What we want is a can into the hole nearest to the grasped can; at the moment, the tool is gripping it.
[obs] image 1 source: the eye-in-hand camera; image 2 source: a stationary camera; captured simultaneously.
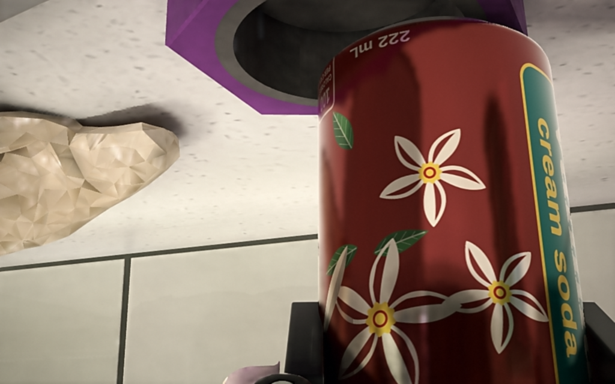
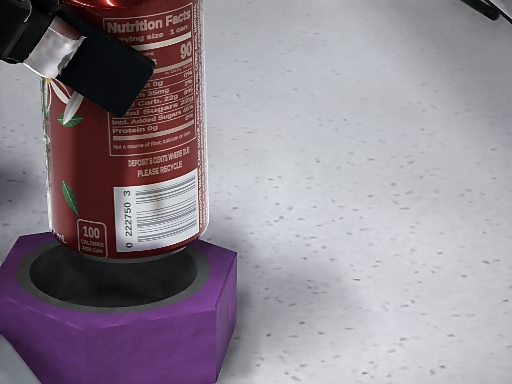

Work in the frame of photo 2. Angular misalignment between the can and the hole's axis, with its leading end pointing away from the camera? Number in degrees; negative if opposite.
1
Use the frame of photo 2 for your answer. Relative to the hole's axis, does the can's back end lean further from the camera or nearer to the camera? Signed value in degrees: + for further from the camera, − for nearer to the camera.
-1
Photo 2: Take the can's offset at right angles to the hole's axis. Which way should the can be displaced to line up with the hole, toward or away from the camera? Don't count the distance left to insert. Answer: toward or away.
toward
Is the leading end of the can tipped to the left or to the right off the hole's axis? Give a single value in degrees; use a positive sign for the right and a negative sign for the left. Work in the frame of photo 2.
2
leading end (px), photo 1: (429, 67)
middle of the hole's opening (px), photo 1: (350, 49)
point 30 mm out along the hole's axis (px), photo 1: (354, 159)
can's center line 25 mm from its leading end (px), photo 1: (435, 157)
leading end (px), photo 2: (129, 236)
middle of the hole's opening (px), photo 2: (113, 270)
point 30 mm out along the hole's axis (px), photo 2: (112, 191)
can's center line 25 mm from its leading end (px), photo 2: (126, 172)
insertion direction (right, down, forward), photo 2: [-0.01, 0.92, 0.39]
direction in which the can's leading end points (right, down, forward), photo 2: [0.02, 0.91, 0.41]
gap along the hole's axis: 4.2 mm
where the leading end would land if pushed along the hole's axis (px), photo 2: (130, 246)
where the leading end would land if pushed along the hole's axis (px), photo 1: (428, 53)
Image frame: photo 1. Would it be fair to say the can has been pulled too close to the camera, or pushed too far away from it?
pushed
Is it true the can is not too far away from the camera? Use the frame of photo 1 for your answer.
No
